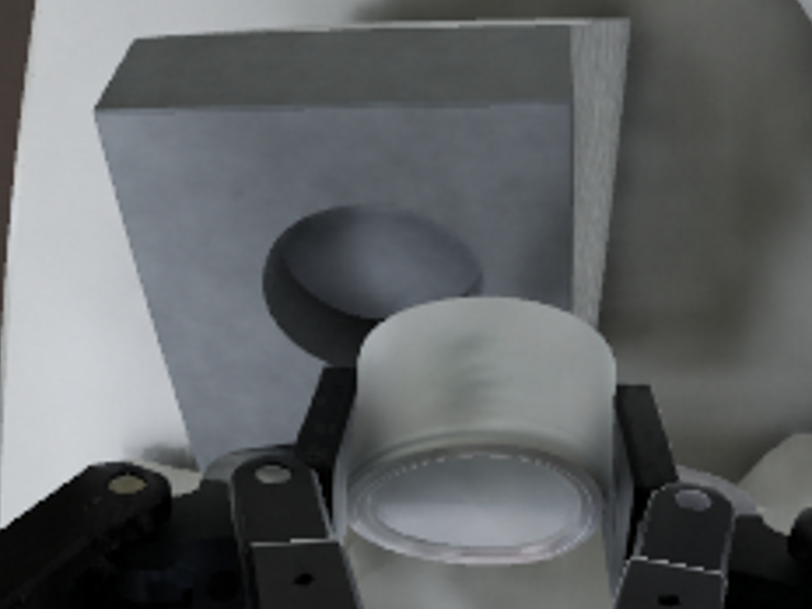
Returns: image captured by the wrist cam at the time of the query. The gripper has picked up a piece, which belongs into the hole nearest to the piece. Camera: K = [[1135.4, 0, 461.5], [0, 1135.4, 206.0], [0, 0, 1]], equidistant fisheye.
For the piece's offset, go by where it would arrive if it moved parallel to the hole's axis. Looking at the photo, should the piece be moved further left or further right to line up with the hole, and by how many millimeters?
Further left, 22.3 mm
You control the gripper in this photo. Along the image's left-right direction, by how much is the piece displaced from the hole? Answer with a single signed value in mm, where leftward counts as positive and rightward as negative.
-22.3 mm
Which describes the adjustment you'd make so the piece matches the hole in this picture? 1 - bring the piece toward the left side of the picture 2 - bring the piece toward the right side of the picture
1
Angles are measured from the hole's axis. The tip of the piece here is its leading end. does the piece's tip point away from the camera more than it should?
no
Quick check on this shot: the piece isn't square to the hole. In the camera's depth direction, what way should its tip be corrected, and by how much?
Away from the camera, 9°
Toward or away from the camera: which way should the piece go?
Away from the camera
